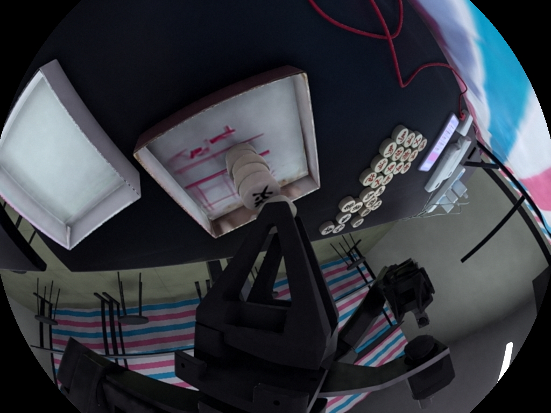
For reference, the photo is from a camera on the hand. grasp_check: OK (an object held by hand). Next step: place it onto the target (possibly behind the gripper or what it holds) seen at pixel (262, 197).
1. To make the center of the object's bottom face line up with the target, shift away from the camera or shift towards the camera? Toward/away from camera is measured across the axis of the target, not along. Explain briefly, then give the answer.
Leading end at (272, 209), target at (262, 197)
Gap along the axis ≈ 4.9 mm
Pushed straight on, it lands at (269, 204)
Its miss has a component of 10.2 px away from the camera
Scale that way ≈ 0.93 px/mm
Offset = 10.2 / 0.93 = 11.0 mm
Answer: Towards

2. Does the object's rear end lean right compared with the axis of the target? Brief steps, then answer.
Leading end at (272, 209)
10 mm back along its center line: (280, 219)
If it were straight, that would be at (278, 221)
The difference has a component of 2.8 px right
At about 1.53 px/mm, that's 2.8 / 1.53 = 1.8 mm
Its rear end leans asin(1.8 / 10) = 10° that way, so its leading end points left
Answer: Yes

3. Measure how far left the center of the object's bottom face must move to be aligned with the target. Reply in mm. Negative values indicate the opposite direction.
2.2

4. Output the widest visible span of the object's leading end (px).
39

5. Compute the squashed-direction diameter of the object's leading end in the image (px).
21

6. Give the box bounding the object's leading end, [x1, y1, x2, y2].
[255, 194, 288, 223]

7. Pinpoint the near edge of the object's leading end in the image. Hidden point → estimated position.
(267, 199)

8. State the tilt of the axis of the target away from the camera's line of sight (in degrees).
50

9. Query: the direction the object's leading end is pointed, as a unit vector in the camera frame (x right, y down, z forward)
[-0.54, -0.64, 0.54]

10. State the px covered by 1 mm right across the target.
1.5

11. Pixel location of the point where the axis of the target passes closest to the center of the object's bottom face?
(265, 202)
